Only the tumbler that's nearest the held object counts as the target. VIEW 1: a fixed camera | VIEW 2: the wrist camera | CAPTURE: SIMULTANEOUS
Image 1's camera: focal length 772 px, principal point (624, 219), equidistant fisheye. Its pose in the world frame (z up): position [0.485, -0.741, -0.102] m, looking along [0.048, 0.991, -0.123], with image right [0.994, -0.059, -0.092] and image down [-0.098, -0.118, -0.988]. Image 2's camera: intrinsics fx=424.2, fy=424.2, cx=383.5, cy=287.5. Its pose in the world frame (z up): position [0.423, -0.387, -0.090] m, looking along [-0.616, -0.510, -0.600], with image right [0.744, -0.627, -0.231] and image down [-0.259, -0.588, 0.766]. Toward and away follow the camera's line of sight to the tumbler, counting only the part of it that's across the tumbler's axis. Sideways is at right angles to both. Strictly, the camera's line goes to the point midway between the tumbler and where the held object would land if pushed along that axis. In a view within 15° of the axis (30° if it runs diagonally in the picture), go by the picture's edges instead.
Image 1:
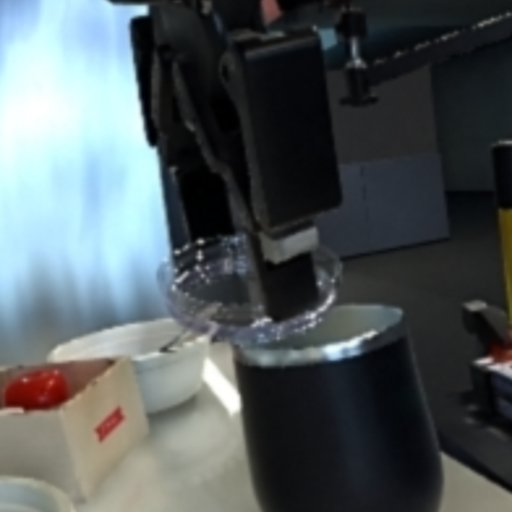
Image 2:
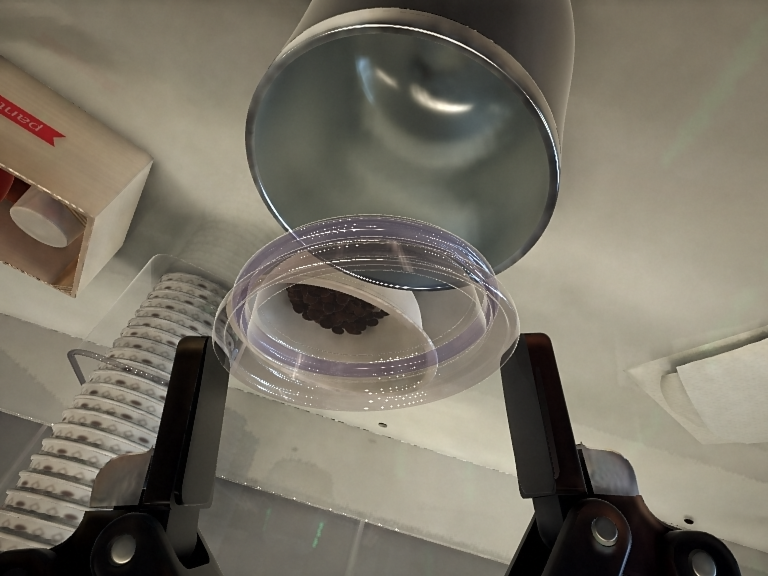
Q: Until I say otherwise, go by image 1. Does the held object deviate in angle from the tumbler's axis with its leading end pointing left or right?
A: Left
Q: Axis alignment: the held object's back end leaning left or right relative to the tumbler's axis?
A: Right
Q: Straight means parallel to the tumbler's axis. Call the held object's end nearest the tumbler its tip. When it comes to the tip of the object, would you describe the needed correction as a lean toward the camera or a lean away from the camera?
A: Toward
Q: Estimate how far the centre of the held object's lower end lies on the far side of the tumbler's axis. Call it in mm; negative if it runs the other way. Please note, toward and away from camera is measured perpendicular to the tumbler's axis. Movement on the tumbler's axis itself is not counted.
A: -9.3
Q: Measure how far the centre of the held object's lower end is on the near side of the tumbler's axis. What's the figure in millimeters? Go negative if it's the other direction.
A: +9.3
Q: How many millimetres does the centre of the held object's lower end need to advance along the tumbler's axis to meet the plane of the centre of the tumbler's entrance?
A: 14.9 mm
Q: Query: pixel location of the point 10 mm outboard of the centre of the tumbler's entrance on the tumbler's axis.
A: (313, 302)
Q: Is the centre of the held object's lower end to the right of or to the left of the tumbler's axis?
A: Left
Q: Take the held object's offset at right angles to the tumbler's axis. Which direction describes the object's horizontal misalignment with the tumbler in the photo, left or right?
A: Left
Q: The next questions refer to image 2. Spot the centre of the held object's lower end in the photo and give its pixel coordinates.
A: (367, 302)
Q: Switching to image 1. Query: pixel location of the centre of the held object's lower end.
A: (251, 305)
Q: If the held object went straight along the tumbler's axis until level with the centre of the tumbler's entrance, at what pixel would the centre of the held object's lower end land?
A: (257, 340)
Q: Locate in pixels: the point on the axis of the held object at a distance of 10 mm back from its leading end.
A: (250, 283)
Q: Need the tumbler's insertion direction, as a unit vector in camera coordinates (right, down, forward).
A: [0.09, 0.99, 0.12]
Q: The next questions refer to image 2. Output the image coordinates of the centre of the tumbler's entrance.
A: (392, 194)
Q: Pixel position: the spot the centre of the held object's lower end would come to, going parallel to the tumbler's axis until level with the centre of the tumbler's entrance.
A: (379, 264)
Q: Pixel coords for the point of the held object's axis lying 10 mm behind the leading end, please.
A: (368, 332)
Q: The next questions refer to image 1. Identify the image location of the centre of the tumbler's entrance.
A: (317, 325)
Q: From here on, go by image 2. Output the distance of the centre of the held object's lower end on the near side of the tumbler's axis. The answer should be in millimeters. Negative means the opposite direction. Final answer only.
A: -28.2
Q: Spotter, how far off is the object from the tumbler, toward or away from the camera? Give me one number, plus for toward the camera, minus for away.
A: -28.2 mm
